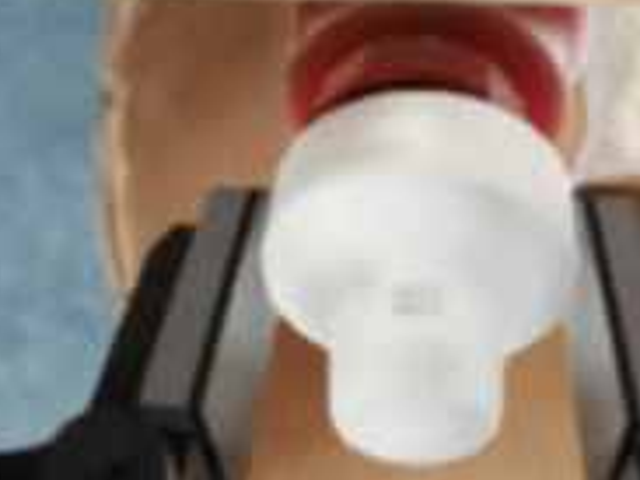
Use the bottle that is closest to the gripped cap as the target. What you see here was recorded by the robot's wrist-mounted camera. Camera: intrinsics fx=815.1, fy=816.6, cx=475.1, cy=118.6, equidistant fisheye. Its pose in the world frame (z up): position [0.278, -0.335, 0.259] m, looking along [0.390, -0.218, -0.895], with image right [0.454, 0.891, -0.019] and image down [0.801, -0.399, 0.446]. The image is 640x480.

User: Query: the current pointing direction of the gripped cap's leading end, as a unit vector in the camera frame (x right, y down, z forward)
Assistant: [-0.02, -0.65, 0.76]

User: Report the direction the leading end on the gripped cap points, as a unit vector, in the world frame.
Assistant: [-0.23, 0.08, -0.97]

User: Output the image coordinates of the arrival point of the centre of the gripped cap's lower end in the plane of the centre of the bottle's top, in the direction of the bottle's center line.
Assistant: [426, 181]

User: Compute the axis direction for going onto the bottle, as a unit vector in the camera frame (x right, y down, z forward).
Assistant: [0.02, -0.45, 0.89]

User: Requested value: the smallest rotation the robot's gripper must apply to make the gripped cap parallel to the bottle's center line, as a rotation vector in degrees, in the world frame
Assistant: [-5, -13, 0]

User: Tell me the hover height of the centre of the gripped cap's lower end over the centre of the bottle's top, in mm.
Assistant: 6

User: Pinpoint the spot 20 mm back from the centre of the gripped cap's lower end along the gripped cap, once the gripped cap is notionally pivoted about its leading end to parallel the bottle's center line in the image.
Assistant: [410, 293]

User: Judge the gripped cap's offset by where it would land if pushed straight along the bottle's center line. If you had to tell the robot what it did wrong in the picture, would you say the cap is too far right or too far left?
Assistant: I'd say it's too far right.

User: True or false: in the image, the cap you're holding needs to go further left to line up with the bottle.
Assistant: True

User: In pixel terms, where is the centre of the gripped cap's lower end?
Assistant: [422, 204]

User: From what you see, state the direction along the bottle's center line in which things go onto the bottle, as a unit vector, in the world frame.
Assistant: [0.00, 0.00, -1.00]

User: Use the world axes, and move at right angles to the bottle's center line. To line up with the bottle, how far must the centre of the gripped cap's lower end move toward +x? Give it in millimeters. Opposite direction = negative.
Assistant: -1

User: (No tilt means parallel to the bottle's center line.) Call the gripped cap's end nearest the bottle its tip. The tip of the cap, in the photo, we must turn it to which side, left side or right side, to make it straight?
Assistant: right

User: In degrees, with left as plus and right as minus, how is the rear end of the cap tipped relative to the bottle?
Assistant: -4°

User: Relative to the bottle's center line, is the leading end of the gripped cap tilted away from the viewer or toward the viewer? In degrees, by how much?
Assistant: 13 degrees toward

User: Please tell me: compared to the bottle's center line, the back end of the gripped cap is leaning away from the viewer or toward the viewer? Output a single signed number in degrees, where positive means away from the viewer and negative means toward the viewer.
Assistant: 13

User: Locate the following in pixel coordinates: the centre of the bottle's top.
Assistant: [412, 179]
